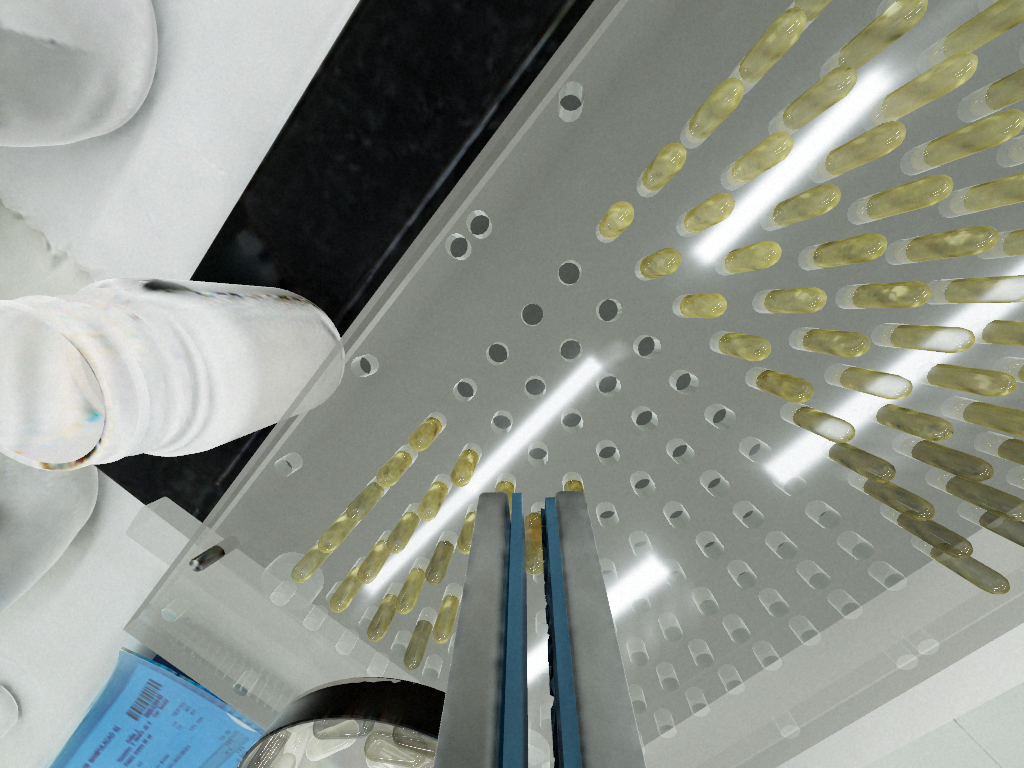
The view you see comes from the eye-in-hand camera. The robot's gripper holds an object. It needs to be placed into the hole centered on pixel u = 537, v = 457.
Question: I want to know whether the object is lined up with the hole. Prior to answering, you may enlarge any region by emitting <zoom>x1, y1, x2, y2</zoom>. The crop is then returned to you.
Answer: <zoom>460, 410, 670, 620</zoom>
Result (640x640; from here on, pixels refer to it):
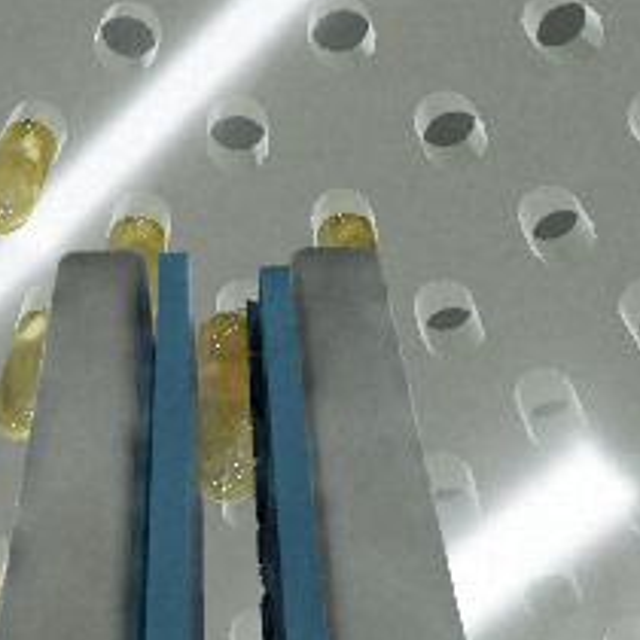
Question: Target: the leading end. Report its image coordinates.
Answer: (228,329)
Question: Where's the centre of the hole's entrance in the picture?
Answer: (237,144)
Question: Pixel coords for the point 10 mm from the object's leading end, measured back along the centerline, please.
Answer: (226,399)
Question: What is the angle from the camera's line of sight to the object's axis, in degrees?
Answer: 30.4 degrees
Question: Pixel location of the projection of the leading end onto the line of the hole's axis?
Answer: (235,239)
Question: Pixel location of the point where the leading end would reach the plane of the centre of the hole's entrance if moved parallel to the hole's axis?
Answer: (231,221)
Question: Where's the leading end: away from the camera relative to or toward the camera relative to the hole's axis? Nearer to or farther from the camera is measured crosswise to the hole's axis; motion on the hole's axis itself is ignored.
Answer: Away
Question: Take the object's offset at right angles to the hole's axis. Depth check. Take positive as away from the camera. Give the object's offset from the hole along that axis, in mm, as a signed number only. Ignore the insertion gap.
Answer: +8.6
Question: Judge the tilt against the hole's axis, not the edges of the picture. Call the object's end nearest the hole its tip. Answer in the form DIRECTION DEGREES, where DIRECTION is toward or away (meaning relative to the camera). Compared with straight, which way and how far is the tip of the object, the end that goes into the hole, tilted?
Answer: away 3.4
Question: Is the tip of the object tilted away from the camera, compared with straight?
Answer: Yes
